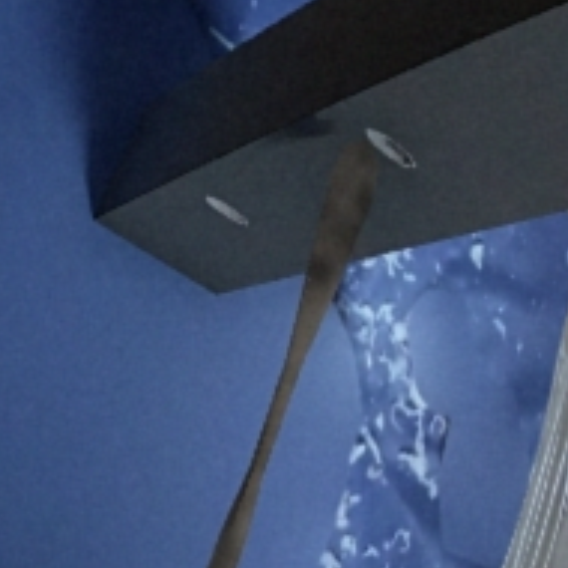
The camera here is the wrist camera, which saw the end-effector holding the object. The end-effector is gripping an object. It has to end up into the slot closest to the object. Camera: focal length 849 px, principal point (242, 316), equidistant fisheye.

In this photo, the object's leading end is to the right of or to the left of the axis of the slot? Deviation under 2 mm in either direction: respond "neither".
left
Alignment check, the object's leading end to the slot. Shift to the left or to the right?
right
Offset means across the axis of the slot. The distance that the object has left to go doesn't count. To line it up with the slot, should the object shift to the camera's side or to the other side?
the other side
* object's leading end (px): (367, 142)
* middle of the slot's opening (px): (391, 148)
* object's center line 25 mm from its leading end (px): (326, 267)
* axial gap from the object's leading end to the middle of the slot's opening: 5 mm
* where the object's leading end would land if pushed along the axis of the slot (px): (374, 121)
